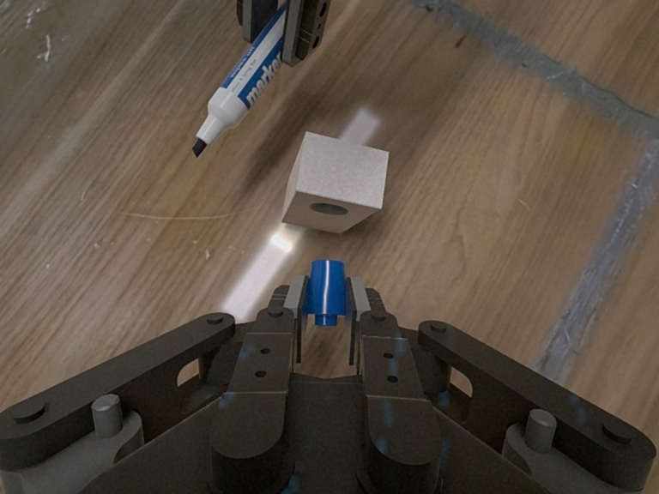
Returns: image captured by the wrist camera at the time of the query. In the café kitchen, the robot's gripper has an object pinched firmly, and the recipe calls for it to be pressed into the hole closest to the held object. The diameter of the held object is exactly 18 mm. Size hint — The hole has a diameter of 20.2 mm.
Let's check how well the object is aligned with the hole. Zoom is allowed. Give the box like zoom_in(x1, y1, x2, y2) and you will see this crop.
zoom_in(260, 130, 450, 320)
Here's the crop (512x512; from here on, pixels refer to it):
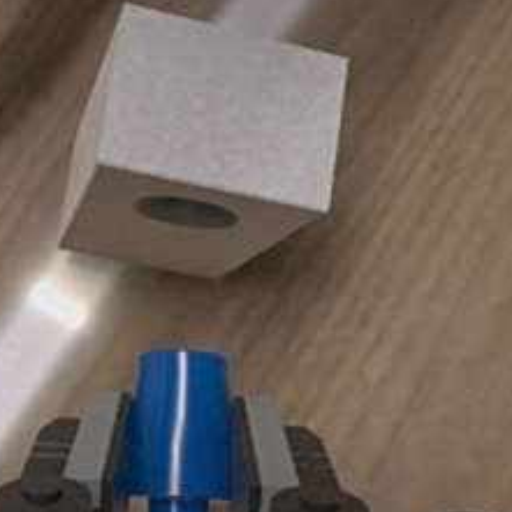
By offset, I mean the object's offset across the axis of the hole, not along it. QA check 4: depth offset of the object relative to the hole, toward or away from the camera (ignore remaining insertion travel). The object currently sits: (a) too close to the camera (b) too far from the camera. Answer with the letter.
a
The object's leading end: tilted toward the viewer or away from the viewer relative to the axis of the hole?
Away
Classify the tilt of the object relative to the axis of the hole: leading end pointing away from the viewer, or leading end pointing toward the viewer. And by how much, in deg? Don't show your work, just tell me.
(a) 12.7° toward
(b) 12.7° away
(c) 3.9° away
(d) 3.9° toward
c
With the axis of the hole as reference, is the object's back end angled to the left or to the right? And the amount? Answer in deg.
Right, 6.2°
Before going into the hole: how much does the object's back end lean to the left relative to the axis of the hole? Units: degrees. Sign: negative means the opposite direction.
-6.2
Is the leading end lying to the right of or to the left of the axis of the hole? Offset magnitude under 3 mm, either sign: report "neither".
Right
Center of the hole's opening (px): [185, 213]
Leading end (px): [184, 357]
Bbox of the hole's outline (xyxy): [132, 196, 238, 228]
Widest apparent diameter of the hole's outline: 107 px
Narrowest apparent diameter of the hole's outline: 28 px
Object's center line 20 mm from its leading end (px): [179, 476]
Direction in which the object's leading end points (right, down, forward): [0.04, -0.97, 0.22]
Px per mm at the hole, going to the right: 5.3
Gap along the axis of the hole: 29 mm
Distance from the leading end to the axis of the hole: 14 mm
